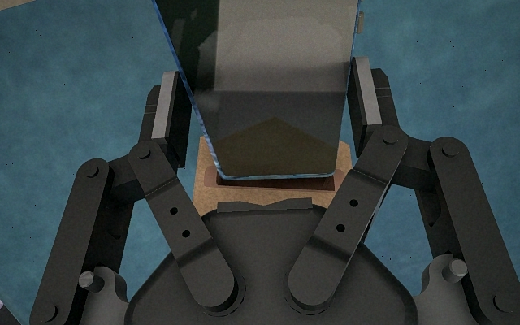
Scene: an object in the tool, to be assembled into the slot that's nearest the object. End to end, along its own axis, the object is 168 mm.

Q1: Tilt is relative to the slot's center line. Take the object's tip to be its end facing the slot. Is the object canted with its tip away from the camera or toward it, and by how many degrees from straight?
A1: Tip away from the camera, 2°
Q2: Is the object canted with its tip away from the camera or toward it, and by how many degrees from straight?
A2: Tip away from the camera, 2°
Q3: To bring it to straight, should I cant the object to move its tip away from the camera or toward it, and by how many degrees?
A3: Tip toward the camera, 2°
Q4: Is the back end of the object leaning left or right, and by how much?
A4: Left, 9°
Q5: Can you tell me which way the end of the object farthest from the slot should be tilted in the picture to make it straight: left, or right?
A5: Right
